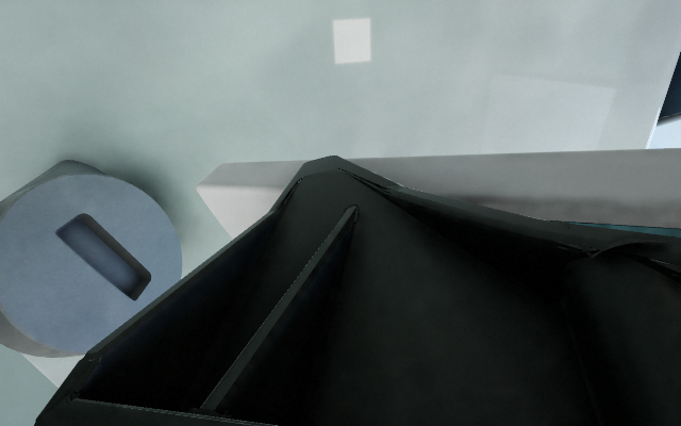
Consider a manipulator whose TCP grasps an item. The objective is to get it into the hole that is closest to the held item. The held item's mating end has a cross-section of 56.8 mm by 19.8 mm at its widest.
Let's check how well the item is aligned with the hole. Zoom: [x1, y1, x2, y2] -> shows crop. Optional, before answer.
[0, 46, 380, 426]
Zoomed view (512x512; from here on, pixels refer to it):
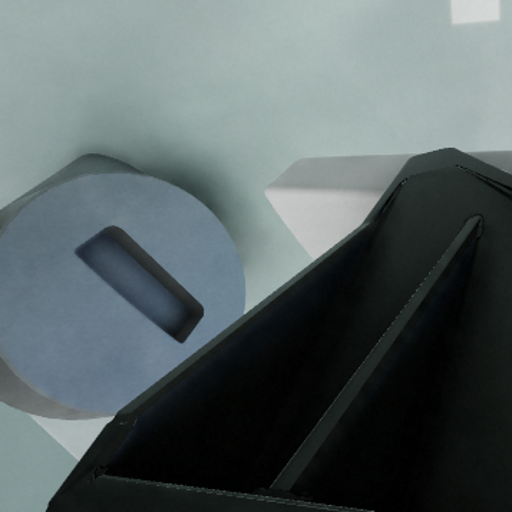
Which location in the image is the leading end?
(322, 234)
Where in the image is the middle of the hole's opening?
(148, 285)
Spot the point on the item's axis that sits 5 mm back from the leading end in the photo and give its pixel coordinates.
(332, 235)
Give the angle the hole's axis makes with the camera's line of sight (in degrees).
34 degrees
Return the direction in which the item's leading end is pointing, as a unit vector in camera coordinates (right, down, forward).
[-0.85, -0.06, 0.53]
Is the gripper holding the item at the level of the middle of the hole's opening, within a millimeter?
no
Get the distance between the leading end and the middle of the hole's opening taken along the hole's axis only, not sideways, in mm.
97.2 mm
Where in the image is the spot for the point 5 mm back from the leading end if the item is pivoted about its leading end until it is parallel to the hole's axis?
(334, 230)
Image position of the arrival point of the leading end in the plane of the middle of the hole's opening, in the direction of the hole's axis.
(137, 286)
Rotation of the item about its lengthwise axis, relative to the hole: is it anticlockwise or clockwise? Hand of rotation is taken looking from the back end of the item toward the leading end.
anticlockwise
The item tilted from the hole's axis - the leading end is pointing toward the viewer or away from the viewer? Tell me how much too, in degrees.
away, 15 degrees
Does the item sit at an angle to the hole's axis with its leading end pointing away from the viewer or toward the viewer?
away
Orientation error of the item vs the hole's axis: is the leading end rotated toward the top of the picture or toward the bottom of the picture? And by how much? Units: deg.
up, 15 degrees
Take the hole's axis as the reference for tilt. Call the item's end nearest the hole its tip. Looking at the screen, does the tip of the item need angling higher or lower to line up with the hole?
Lower
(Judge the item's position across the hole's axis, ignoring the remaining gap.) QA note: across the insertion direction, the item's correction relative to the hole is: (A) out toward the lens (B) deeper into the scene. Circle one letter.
B
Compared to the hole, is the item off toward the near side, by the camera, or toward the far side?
Toward the near side, 4.1 mm.
